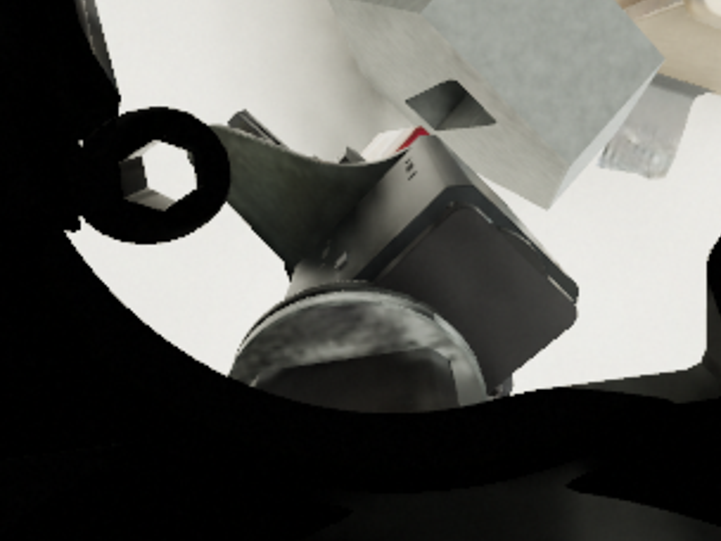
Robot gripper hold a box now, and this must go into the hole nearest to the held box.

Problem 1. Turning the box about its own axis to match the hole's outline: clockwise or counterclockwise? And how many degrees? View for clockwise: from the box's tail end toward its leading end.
1° counterclockwise
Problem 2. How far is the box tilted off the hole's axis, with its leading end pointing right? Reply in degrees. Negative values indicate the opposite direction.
0
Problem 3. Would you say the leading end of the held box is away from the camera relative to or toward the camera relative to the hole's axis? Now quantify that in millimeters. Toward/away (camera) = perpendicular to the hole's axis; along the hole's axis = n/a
Hard to tell from this view: probably between 9.0 mm toward and 8.0 mm away. I'd look again from closer, or from another side.
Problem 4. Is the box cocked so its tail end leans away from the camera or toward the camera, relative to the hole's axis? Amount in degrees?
1° toward
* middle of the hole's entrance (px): (442, 110)
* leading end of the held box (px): (411, 142)
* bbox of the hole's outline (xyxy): [403, 76, 500, 132]
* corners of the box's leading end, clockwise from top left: (381, 131), (421, 123), (456, 158), (405, 155)
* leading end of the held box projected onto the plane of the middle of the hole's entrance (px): (443, 106)
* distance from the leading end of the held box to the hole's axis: 4.6 mm
